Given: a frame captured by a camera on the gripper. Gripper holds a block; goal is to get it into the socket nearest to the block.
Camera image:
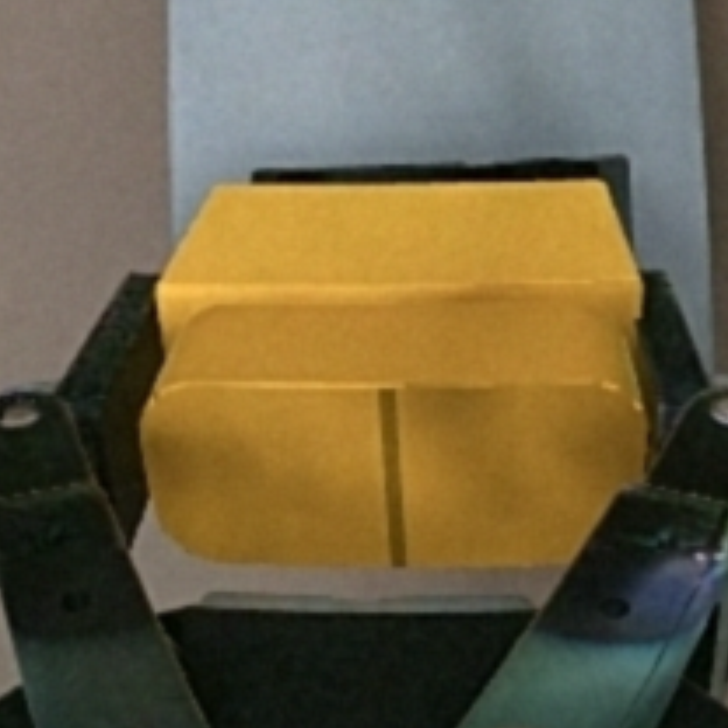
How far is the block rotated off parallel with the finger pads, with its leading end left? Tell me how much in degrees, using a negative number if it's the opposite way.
0
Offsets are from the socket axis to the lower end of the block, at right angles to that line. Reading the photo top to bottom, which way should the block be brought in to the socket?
Toward the top
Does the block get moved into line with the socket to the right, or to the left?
right
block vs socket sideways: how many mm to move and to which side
5.5 mm, right
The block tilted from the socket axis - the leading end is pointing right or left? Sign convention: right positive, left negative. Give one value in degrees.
2
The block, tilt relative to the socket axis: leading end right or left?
right
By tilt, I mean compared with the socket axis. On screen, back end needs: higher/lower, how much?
Higher, 22°
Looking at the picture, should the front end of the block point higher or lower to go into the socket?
lower
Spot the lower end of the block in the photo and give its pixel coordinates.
(411, 274)
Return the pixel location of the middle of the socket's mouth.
(444, 262)
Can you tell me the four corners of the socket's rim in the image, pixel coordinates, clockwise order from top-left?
(250, 168), (628, 153), (638, 348), (258, 365)
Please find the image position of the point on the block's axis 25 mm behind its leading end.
(404, 350)
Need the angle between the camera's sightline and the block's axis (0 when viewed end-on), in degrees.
26
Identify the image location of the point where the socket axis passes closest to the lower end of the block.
(446, 265)
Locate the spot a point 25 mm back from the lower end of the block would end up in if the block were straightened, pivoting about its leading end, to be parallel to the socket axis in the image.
(410, 287)
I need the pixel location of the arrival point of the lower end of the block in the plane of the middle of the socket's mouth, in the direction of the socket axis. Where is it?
(411, 270)
